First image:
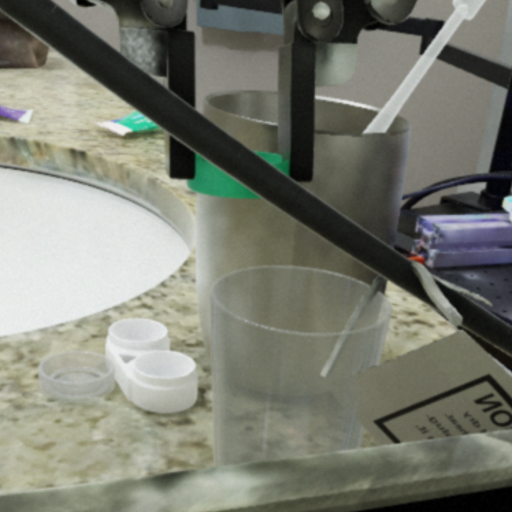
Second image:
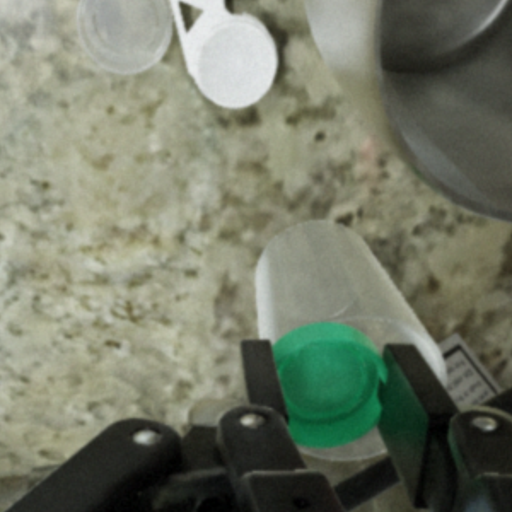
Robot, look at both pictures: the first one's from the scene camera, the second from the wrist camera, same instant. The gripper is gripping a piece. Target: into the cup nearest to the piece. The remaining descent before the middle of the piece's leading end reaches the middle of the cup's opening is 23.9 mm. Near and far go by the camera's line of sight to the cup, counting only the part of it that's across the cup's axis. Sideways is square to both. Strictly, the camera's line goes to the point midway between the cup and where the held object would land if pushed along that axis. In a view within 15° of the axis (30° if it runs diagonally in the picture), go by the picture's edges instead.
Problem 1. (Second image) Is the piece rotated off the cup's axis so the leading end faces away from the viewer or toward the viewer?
away
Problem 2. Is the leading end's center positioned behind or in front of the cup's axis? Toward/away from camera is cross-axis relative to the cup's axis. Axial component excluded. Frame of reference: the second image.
in front
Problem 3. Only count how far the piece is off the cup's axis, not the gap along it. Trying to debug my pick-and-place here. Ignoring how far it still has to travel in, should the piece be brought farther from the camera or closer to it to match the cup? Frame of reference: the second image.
Farther
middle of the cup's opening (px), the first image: (302, 296)
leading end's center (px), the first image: (238, 189)
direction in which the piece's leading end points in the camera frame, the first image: [-0.06, 0.90, 0.43]
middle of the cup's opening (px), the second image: (355, 393)
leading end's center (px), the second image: (320, 375)
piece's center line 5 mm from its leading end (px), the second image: (323, 386)
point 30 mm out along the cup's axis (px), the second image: (379, 464)
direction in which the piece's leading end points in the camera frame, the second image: [0.02, -0.47, 0.88]
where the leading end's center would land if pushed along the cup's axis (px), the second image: (305, 324)
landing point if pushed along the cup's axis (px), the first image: (234, 267)
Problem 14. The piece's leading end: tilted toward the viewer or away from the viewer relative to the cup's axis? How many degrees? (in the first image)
4.6 deg toward
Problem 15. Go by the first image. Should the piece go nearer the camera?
Yes
